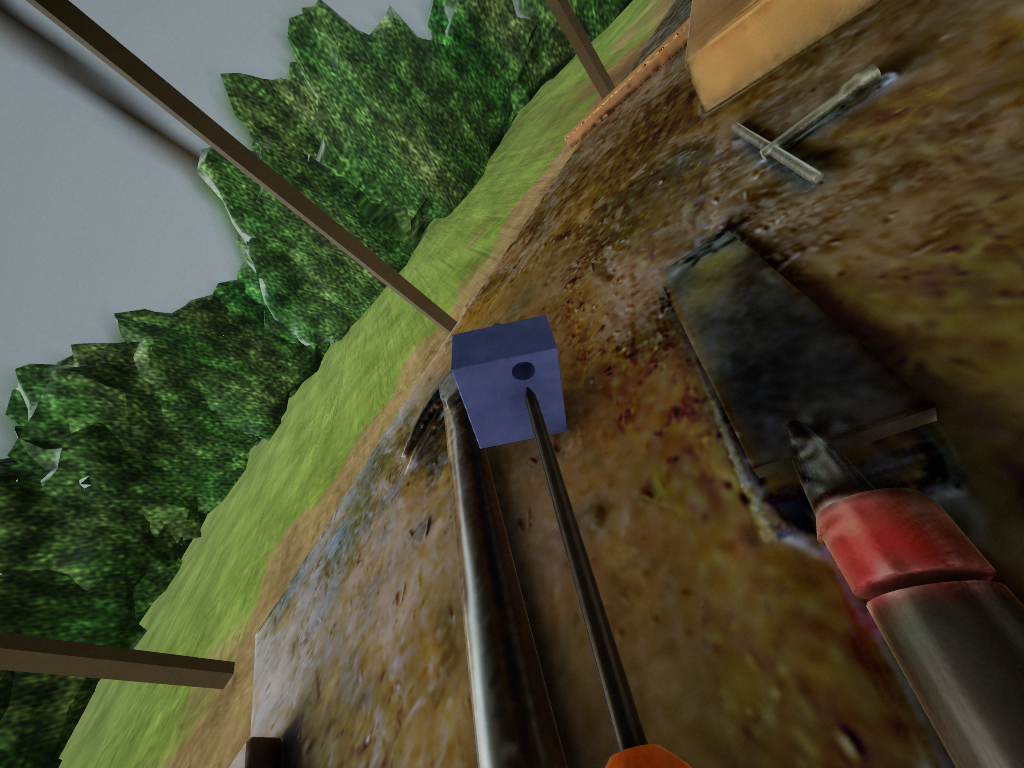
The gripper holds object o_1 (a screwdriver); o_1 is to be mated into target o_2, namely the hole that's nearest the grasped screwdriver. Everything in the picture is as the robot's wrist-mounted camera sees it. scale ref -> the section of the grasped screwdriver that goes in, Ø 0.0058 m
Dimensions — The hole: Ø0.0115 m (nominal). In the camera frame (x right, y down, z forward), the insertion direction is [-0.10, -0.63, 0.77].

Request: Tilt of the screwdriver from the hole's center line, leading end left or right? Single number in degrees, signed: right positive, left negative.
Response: -2.5
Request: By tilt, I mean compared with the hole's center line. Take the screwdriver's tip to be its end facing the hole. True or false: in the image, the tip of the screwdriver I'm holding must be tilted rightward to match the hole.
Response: True
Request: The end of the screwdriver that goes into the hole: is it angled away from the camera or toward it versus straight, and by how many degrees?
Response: Away from the camera, 6.1°
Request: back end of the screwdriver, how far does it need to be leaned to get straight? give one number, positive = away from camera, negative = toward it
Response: +6.1°
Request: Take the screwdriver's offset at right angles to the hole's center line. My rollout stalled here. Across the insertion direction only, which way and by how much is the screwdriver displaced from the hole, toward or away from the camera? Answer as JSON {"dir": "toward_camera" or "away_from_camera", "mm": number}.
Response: {"dir": "away_from_camera", "mm": 3.0}
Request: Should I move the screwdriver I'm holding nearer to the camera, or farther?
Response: I should move it nearer.
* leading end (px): [527, 387]
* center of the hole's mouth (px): [523, 371]
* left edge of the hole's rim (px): [511, 373]
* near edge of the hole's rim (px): [521, 361]
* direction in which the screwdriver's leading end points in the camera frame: [-0.12, -0.54, 0.83]
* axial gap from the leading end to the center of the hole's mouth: 0.0092 m
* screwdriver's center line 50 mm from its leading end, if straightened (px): [545, 474]
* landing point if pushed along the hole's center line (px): [525, 375]
